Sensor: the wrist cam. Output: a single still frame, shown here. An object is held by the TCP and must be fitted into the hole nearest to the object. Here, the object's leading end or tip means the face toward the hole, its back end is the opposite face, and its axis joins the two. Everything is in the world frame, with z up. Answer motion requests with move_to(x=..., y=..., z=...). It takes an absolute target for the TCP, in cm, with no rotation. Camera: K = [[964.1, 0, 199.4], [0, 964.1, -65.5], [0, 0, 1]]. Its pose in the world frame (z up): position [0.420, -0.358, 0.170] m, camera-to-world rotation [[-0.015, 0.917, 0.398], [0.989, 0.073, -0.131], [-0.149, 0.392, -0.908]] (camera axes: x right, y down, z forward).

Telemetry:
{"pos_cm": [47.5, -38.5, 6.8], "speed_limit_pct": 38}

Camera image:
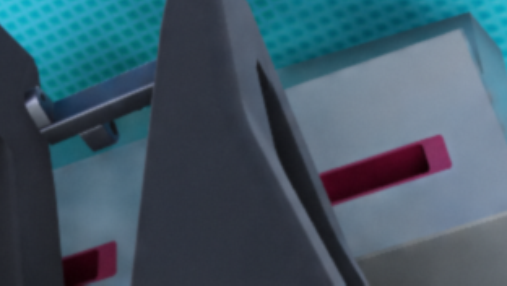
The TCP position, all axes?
[47.5, -38.5, 6.8]
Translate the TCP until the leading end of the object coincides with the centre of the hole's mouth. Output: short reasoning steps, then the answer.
Now at [47.5, -38.5, 6.8]
Move by [1.3, 2.2, -0.7]
x: 47.5 + 1.3 = 48.8
y: -38.5 + 2.2 = -36.3
z: 6.8 - 0.7 = 6.1
Final answer: move_to(x=48.8, y=-36.3, z=6.1)
